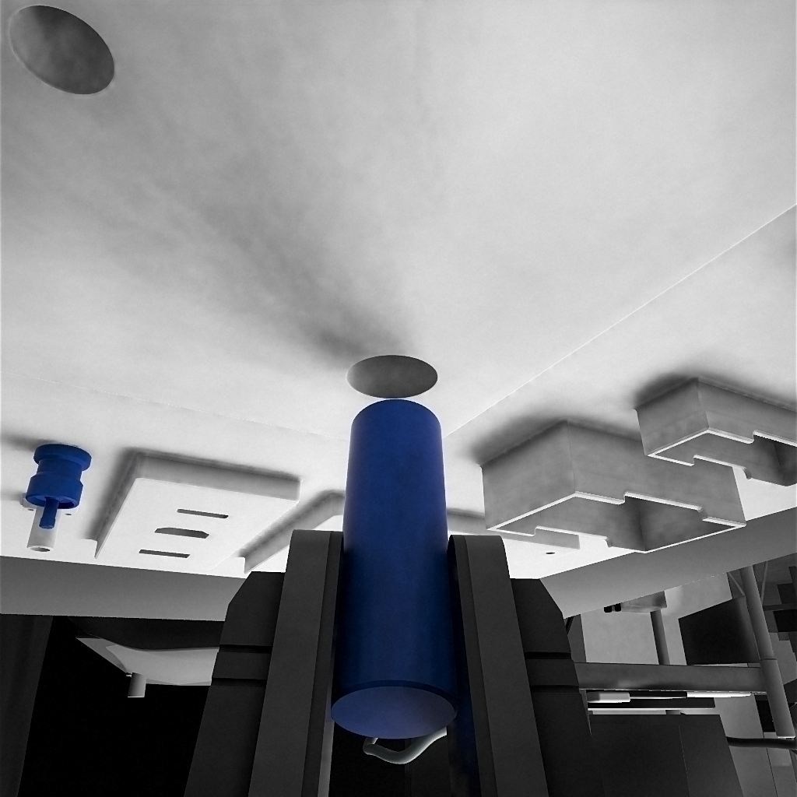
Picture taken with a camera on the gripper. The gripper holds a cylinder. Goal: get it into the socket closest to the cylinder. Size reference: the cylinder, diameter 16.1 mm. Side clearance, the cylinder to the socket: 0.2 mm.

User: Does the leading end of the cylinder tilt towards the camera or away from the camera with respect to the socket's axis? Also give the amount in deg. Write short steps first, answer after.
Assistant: If it were straight, the cylinder would be seen about 66° from end-on
It's seen about 45° from end-on
Its tail end leans 66 - 45 = 21° towards the camera, so its leading end points away from the camera
So: away, 21°

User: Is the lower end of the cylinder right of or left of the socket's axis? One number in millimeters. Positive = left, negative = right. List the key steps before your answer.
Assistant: Leading end at (396, 430), socket at (392, 378)
Gap along the axis ≈ 10.9 mm
Pushed straight in, it lands at (395, 377)
Its miss has a component of 4.0 px right
Scale that way ≈ 5.37 px/mm
Offset = 4.0 / 5.37 = 0.7 mm
So: -0.7

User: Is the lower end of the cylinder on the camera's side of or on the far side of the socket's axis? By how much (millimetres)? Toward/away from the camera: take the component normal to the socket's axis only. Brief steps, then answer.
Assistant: Leading end at (396, 430), socket at (392, 378)
Gap along the axis ≈ 10.9 mm
Pushed straight in, it lands at (395, 377)
Its miss has a component of 1.6 px towards the camera
Scale that way ≈ 2.55 px/mm
Offset = 1.6 / 2.55 = 0.6 mm
So: camera's side, 0.6 mm

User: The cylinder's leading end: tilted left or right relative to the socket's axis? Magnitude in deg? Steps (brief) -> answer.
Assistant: Leading end at (396, 430)
30 mm back along its center line: (394, 577)
If it were straight, that would be at (396, 604)
The difference has a component of 2.2 px left
At about 6.63 px/mm, that's 2.2 / 6.63 = 0.3 mm
Its tail end leans asin(0.3 / 30) = 1° that way, so its leading end points right
So: right, 1°
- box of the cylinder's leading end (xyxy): [351, 397, 441, 461]
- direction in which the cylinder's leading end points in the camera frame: [0.01, -0.67, 0.75]
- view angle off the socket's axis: 62°
